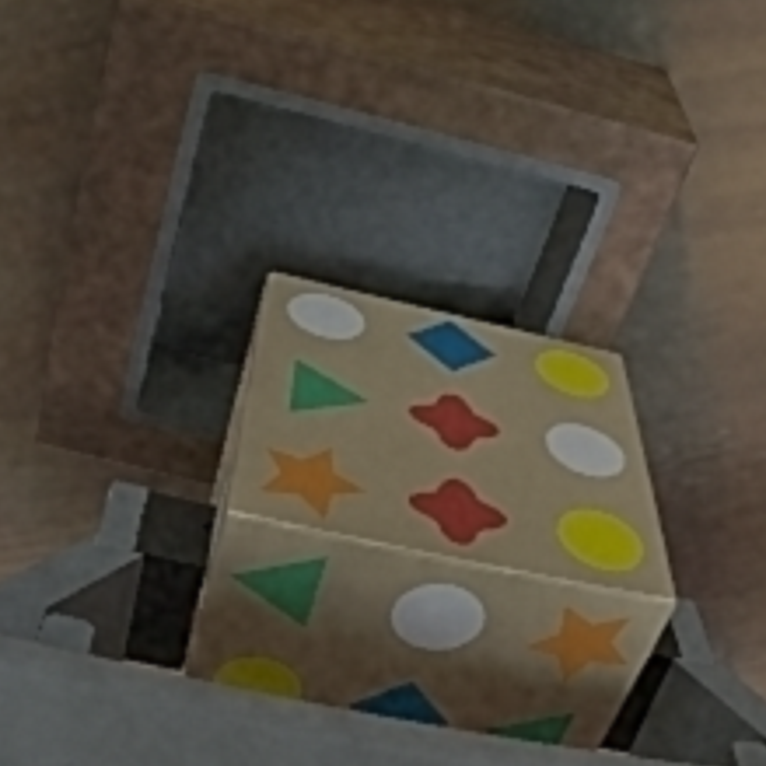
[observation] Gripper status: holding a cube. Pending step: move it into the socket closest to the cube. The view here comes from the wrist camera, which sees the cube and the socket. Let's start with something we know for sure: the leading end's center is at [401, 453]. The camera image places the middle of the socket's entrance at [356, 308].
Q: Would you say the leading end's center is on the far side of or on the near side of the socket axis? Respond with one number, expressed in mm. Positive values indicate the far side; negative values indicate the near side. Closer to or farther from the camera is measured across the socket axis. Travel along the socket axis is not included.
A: 25.5
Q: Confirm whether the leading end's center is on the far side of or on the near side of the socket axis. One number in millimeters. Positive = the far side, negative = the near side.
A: 25.5
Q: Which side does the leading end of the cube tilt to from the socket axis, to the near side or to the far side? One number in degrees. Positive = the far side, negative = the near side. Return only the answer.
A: 1
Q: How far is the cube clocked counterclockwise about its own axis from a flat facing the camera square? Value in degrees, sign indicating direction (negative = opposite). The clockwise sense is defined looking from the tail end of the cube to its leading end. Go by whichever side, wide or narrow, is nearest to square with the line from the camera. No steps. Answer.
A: -15
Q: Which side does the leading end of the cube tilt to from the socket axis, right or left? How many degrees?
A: 1 degree right
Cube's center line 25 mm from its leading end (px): [399, 560]
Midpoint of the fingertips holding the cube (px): [395, 579]
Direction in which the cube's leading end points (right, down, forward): [-0.03, -0.47, 0.88]
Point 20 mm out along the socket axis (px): [352, 388]
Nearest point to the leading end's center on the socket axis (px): [355, 314]
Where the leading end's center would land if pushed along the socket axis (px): [401, 446]
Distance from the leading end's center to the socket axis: 26.5 mm
